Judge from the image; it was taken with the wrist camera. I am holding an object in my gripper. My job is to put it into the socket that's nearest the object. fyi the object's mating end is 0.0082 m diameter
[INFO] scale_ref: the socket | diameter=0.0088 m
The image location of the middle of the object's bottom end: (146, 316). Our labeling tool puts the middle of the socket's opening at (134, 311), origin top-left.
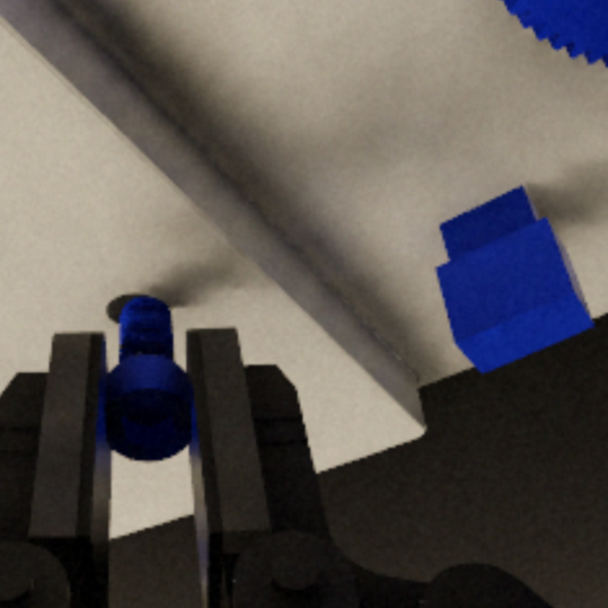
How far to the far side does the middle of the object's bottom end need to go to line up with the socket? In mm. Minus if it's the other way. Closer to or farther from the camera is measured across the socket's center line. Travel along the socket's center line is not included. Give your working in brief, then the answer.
Leading end at (146, 316), socket at (134, 311)
Gap along the axis ≈ 3.6 mm
Pushed straight in, it lands at (145, 298)
Its miss has a component of 12.2 px to the near side
Scale that way ≈ 3.67 px/mm
Offset = 12.2 / 3.67 = 3.3 mm
=> 3.3
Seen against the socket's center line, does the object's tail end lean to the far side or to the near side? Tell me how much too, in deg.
23° to the near side
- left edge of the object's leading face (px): (119, 317)
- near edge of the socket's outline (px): (134, 294)
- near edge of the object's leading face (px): (145, 293)
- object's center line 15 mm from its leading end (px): (147, 369)
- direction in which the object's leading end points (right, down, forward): [-0.08, -0.49, 0.87]
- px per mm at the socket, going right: 6.1
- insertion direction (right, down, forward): [-0.07, -0.79, 0.61]
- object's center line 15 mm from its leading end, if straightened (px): (148, 397)
